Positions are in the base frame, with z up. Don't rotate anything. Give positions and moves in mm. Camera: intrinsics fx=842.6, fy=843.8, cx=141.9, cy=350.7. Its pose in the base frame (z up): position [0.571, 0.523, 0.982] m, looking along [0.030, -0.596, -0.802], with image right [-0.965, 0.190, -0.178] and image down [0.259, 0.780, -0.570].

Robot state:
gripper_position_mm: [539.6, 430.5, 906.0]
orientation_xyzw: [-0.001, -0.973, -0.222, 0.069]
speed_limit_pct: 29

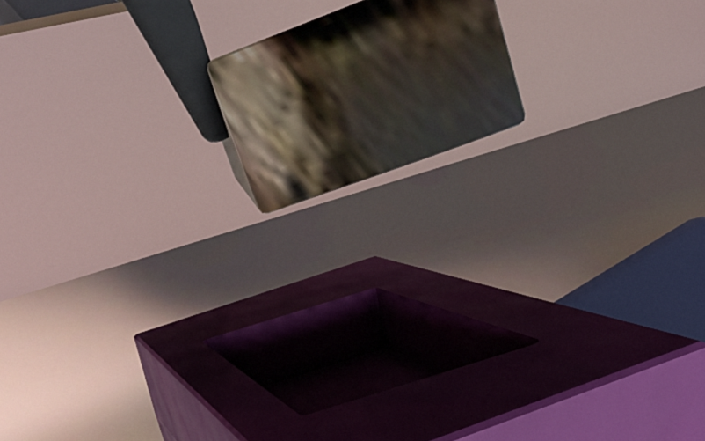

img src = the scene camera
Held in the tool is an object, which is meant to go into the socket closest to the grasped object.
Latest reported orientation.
[-0.001, -0.973, -0.222, 0.069]
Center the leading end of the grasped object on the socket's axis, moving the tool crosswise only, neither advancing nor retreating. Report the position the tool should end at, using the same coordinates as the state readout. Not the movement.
[545.1, 428.1, 904.2]
